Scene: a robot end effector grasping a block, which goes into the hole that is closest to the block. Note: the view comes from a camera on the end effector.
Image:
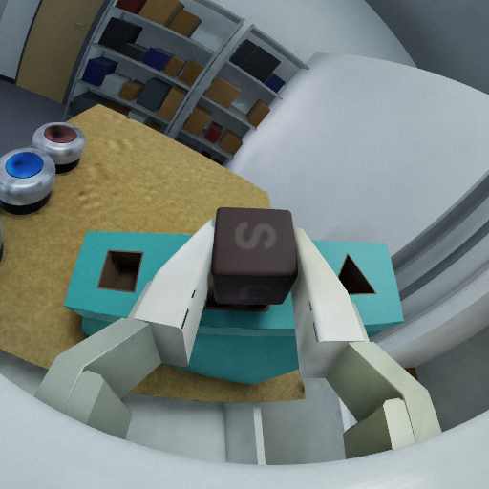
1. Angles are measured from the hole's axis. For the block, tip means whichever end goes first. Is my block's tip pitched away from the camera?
No.
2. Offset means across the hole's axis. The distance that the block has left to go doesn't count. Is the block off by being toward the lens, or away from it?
Toward the lens, 3 mm.
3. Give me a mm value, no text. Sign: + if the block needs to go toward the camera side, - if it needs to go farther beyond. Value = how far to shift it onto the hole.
-3
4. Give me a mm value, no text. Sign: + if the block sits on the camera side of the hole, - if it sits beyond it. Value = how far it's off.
3
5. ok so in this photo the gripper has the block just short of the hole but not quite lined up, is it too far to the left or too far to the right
too far to the right
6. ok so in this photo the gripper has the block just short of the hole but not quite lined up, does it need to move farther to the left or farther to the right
farther to the left
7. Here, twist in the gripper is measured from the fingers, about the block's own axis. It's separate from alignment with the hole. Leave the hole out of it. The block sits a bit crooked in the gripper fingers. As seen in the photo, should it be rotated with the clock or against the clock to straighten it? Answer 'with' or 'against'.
with
